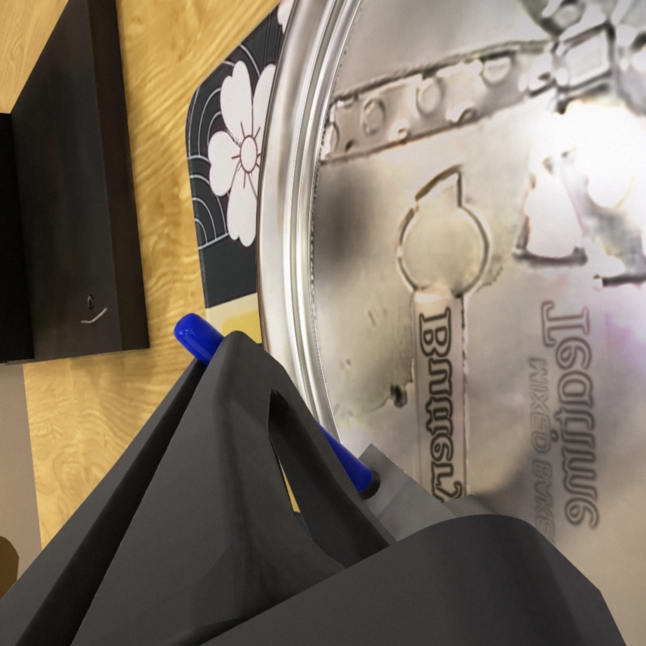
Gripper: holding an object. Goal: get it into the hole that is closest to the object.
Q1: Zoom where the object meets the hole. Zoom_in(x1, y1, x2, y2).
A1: zoom_in(310, 430, 410, 530)
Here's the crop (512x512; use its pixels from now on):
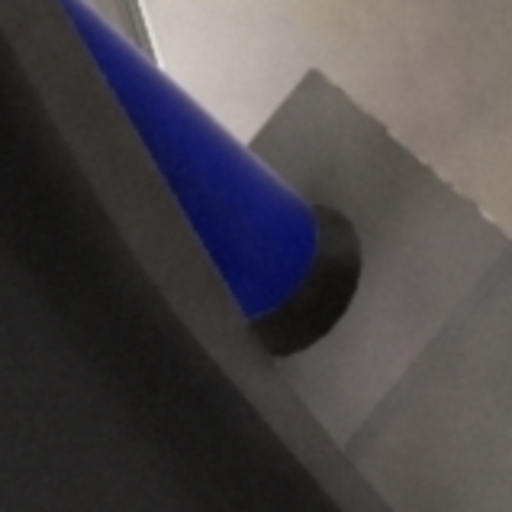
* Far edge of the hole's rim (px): (245, 242)
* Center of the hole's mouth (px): (292, 279)
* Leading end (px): (263, 259)
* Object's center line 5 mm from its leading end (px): (195, 199)
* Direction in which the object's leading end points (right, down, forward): [0.60, 0.62, 0.51]
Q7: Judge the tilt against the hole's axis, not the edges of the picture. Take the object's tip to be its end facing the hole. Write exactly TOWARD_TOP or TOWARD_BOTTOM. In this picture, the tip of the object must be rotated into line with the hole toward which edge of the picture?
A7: TOWARD_TOP
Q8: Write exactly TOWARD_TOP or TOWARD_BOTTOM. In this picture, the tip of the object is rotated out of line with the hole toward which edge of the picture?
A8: TOWARD_BOTTOM
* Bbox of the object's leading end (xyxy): [205, 195, 322, 324]
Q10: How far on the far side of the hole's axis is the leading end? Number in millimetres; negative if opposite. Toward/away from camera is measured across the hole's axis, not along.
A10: 0.3
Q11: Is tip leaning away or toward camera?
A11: toward
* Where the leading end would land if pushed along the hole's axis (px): (286, 278)
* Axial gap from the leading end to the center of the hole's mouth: 1.8 mm
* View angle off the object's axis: 48.4 degrees
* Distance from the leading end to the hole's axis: 0.3 mm
